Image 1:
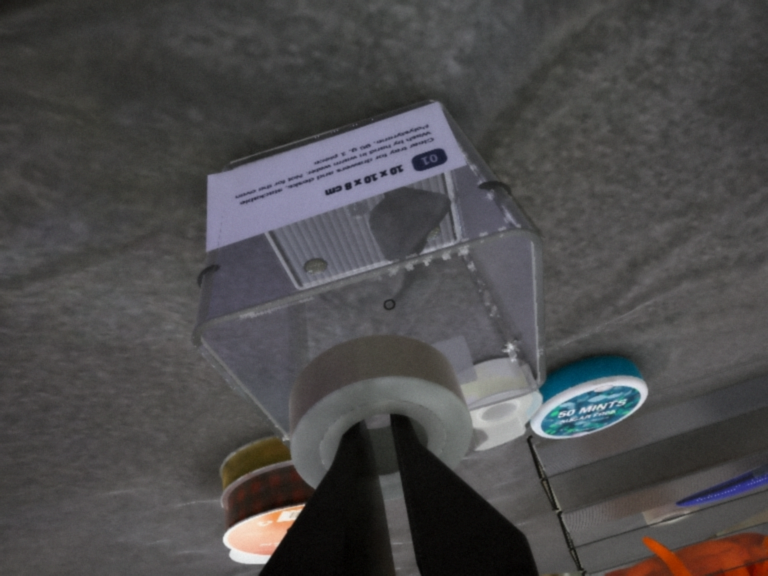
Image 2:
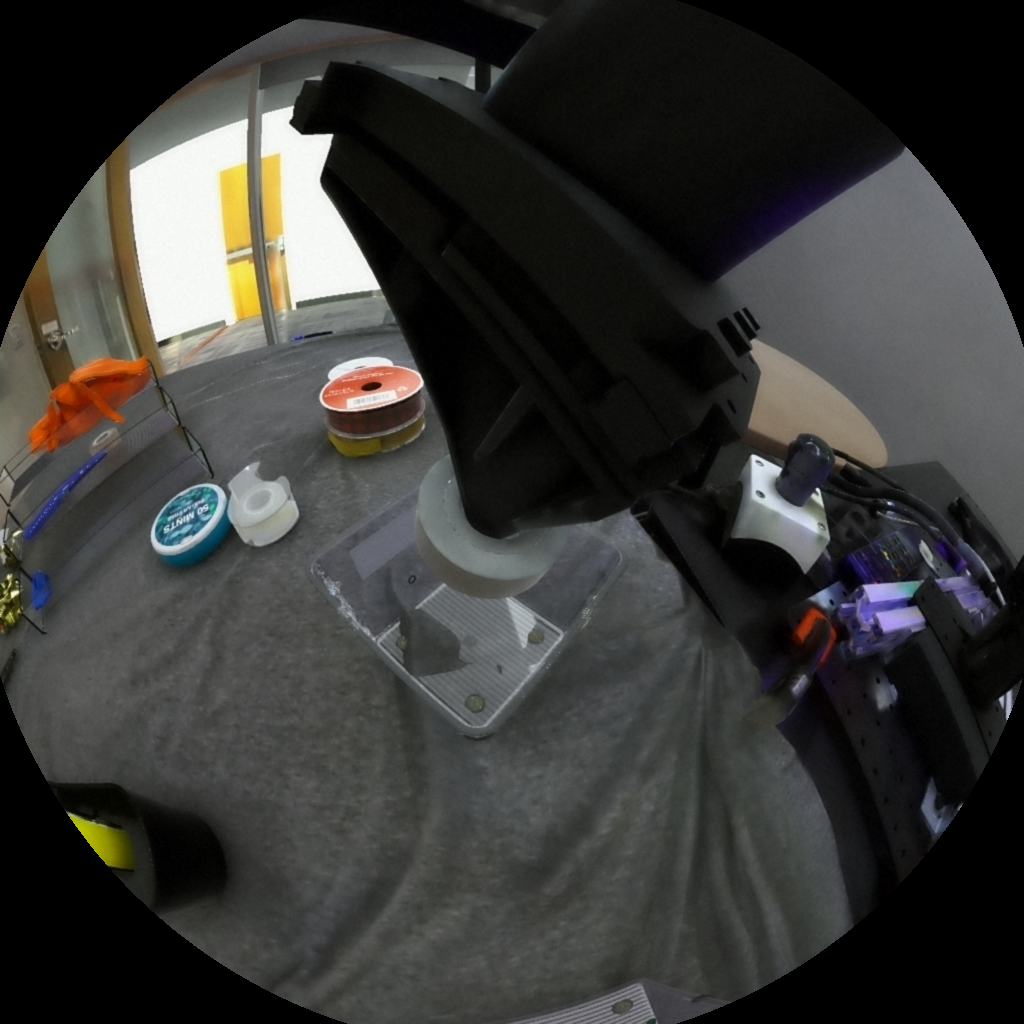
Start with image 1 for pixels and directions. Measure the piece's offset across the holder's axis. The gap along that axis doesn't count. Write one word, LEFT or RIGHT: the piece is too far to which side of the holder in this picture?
LEFT

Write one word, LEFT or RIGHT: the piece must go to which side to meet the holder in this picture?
RIGHT

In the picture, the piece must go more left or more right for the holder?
More right

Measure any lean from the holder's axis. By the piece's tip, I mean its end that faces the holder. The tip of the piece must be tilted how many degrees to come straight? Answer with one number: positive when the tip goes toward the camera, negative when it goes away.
+17°
